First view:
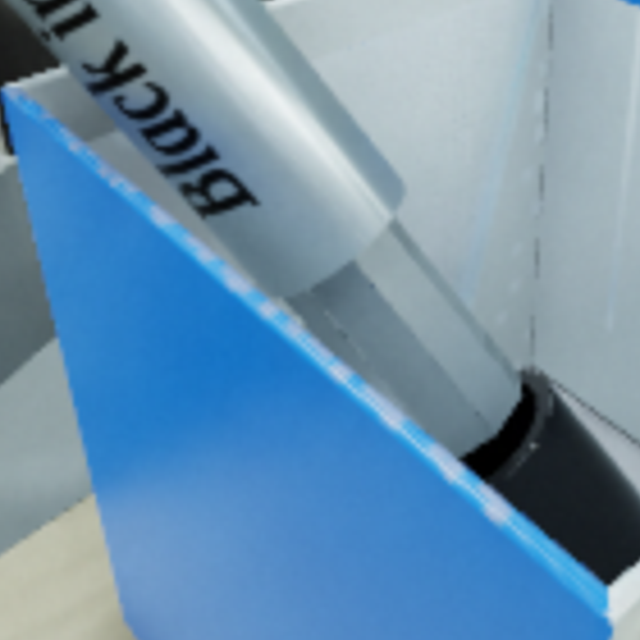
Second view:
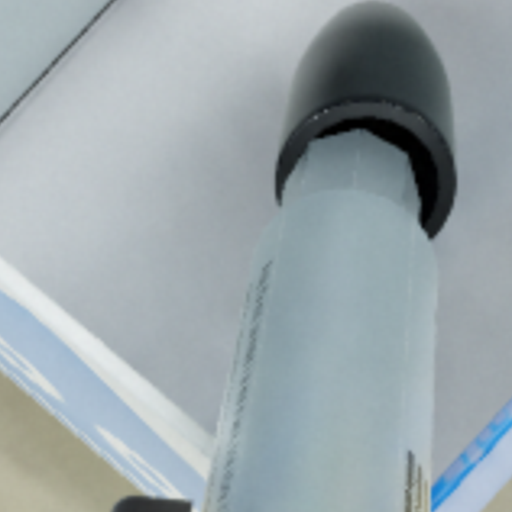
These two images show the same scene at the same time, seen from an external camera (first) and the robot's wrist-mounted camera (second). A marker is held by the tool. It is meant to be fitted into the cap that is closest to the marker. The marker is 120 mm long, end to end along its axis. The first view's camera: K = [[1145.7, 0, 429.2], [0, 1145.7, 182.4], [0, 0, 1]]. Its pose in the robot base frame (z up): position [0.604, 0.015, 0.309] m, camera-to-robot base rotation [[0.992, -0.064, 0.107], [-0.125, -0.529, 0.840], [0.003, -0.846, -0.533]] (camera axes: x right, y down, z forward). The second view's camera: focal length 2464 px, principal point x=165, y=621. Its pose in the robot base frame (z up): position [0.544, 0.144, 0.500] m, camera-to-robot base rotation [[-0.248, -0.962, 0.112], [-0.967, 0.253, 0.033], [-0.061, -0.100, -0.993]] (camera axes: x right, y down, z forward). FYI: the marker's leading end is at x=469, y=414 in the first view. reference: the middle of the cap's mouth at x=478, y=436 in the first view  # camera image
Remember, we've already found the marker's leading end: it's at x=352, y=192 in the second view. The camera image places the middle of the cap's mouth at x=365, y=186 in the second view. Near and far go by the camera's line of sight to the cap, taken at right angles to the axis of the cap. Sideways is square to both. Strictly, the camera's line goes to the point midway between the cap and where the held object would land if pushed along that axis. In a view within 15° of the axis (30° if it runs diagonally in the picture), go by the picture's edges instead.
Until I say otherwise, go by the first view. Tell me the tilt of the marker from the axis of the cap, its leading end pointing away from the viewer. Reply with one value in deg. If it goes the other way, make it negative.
0
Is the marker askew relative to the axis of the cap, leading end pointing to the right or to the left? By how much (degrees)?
1° left
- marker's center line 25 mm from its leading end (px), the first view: x=348, y=269
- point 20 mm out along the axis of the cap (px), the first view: x=379, y=325
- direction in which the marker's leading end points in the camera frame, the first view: [0.58, 0.75, 0.31]
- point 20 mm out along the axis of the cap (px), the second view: x=361, y=252
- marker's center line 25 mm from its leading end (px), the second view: x=341, y=274
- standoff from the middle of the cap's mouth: 0.25 cm
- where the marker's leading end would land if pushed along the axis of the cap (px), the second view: x=352, y=185
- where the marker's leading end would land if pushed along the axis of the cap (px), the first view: x=481, y=427
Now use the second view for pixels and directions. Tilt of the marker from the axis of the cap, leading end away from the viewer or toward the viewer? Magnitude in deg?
1° away
